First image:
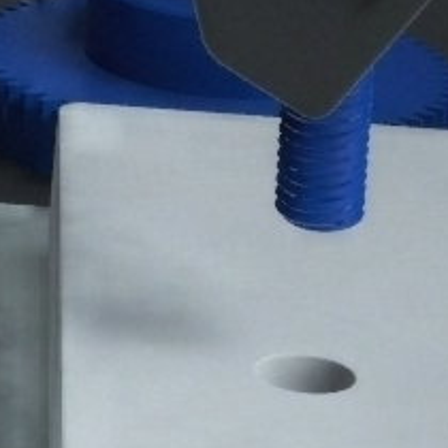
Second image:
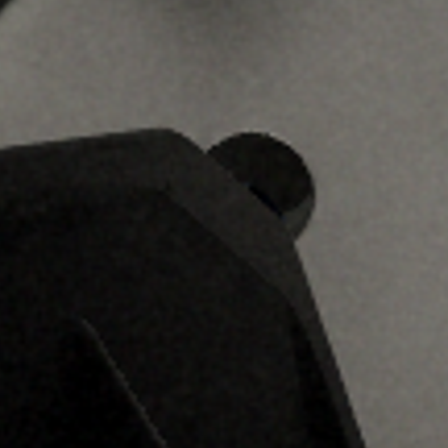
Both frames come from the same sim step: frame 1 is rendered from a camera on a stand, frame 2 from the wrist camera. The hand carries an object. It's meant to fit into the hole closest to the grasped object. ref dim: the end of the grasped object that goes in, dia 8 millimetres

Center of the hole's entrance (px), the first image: x=305, y=372
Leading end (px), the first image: x=319, y=210
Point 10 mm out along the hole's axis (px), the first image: x=317, y=271
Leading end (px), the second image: x=230, y=236
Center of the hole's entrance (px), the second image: x=251, y=194
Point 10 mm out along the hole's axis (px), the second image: x=242, y=222
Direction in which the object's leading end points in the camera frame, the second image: [0.23, -0.13, 0.96]
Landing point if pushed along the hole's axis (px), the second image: x=247, y=190
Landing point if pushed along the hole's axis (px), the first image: x=300, y=372
